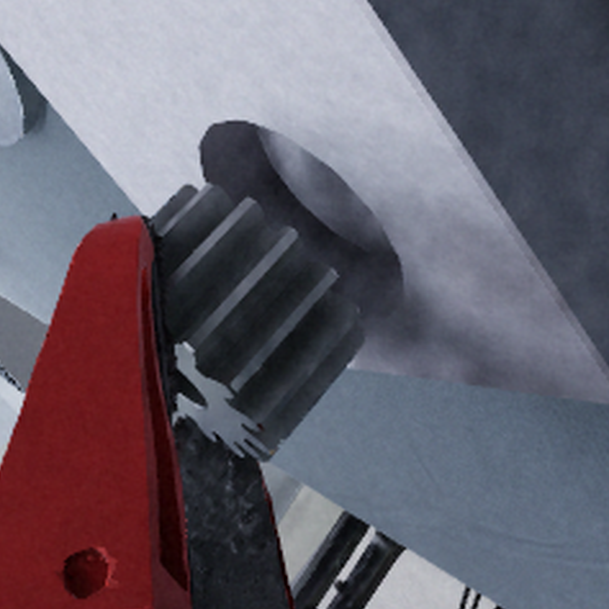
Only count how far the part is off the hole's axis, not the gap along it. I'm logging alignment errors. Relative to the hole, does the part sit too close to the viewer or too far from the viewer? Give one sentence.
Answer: It sits too far from the viewer.
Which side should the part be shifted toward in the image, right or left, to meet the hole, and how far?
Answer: Left, 2 mm
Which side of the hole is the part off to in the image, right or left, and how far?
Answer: Right, 2 mm
